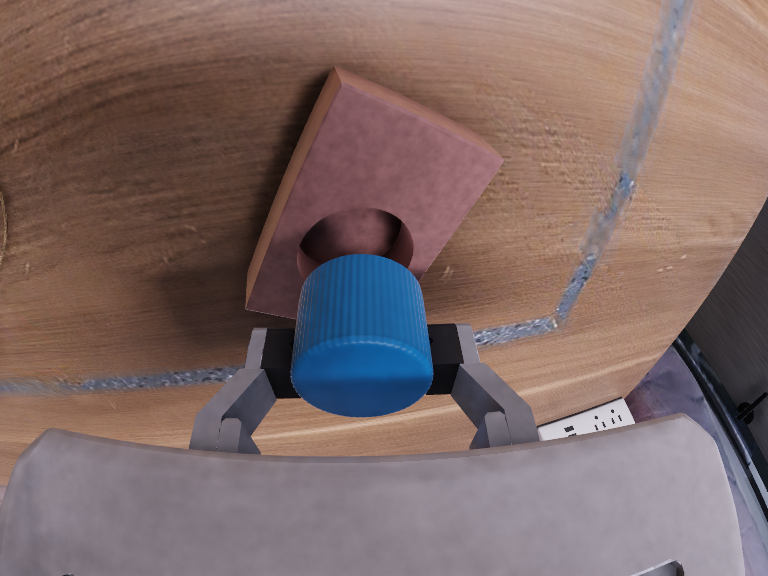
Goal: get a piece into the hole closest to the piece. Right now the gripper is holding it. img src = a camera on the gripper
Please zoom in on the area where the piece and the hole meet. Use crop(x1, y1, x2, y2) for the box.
crop(180, 130, 460, 410)
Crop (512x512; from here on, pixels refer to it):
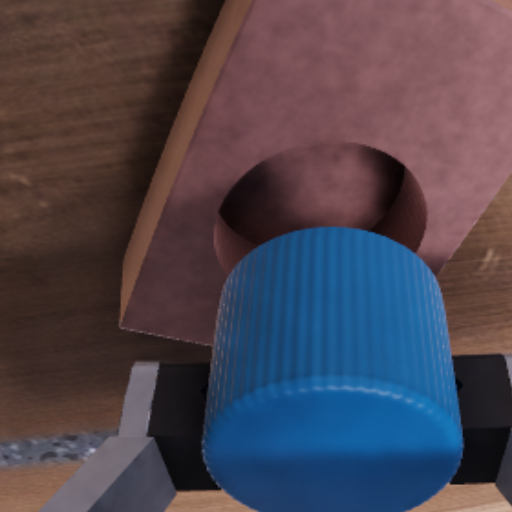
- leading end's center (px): [331, 315]
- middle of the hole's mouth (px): [322, 233]
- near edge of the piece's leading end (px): [311, 227]
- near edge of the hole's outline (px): [302, 144]
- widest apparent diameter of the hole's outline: 216 px
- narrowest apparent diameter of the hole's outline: 164 px
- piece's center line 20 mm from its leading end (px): [332, 399]
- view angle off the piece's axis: 45°
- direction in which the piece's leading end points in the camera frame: [-0.05, -0.68, 0.73]
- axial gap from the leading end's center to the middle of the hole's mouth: 26.3 mm
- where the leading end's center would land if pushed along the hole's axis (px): [310, 226]
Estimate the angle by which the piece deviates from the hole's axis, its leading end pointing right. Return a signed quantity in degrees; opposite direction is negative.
9
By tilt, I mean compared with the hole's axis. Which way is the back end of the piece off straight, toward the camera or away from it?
Toward the camera, by 3°.
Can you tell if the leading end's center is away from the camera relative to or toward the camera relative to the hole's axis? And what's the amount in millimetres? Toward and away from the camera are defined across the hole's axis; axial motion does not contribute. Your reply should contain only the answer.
2.6 mm toward
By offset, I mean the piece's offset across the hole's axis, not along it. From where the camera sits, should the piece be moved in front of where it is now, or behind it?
behind
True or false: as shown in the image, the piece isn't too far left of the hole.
False
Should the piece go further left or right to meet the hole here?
right
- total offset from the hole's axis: 3.3 mm
